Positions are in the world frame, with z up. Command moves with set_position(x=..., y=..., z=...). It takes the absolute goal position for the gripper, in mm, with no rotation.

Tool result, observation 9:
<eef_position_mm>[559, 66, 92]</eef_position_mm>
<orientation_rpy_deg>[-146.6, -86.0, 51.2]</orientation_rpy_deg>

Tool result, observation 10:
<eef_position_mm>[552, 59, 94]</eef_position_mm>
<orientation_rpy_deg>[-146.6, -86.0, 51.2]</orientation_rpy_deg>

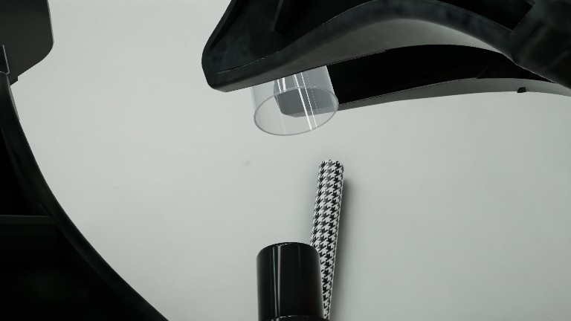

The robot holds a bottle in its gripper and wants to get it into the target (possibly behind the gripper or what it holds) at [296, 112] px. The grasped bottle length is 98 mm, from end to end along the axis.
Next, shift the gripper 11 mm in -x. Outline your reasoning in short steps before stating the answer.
Now at [552, 59, 94]
Move by [-11, 0, 0]
x: 552 - 11 = 541
y: 59 + 0 = 59
z: 94 + 0 = 94
=> set_position(x=541, y=59, z=94)
